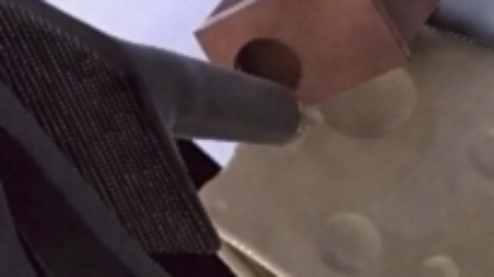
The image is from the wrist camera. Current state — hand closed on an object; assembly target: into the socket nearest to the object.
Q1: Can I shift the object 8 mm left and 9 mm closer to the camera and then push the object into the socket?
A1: No. Swing the object's tail end 17° right and 12° farther from the camera, pivoting on its leading end. Then make that move, and slide it straight in.
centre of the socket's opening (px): (267, 69)
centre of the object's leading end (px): (277, 115)
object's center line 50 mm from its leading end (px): (217, 105)
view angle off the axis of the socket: 14°
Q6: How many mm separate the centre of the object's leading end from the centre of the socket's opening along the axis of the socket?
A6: Can't tell exactly from nearly end-on: probably 0 to 20 mm. A look from the side would settle it.
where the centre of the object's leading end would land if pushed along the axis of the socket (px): (281, 103)
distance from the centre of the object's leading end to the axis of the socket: 12 mm
